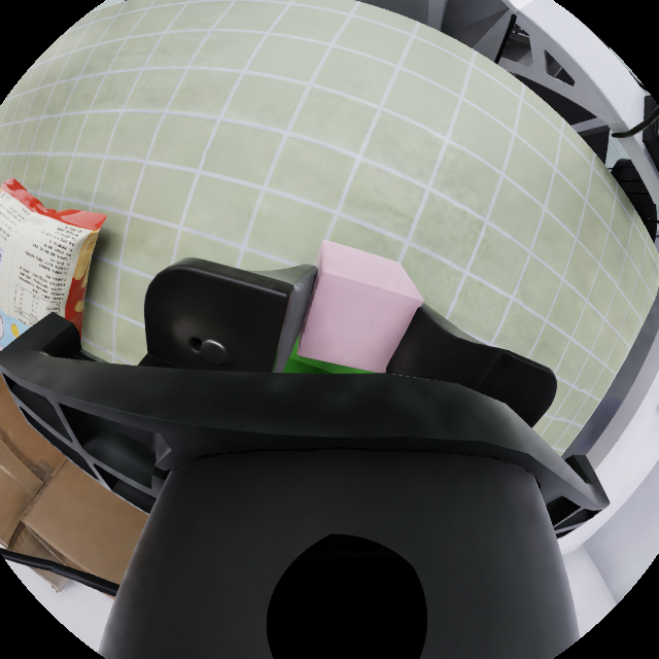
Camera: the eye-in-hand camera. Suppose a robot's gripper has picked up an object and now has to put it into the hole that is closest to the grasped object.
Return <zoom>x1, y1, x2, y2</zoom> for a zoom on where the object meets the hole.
<zoom>210, 230, 450, 470</zoom>
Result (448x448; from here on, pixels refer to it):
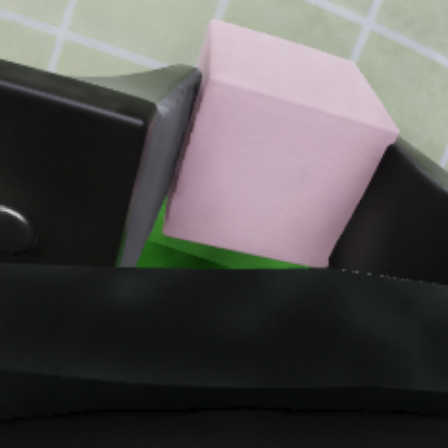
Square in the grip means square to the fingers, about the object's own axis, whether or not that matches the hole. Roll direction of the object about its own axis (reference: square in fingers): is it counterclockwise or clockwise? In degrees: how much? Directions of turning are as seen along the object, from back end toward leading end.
counterclockwise, 6 deg
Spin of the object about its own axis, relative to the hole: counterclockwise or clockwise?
counterclockwise
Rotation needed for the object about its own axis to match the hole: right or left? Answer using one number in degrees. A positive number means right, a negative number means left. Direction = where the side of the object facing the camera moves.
-5
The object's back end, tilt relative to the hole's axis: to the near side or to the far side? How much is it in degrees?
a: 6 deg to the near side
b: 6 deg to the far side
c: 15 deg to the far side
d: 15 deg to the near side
d
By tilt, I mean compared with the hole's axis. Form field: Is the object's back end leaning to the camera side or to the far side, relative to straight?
The back end leans 15° to the camera side.
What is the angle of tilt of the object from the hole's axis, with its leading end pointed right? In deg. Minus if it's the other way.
1
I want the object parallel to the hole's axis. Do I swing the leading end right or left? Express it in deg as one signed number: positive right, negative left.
-1
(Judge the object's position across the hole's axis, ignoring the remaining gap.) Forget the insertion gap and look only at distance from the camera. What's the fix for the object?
Move it toward the camera.
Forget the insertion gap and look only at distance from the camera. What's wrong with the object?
Too far from the camera.
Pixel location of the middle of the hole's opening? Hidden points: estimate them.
[191, 288]
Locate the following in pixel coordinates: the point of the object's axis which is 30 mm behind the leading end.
[288, 86]
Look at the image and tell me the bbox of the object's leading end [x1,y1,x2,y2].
[160, 147, 326, 271]
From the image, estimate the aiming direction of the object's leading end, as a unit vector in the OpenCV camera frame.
[-0.28, 0.79, 0.54]
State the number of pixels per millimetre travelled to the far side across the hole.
2.0
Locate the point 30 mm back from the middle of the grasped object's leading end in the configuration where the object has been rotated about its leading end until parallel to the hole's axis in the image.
[294, 80]
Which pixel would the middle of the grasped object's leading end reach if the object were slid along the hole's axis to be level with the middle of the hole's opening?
[206, 289]
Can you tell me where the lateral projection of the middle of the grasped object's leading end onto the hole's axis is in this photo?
[226, 201]
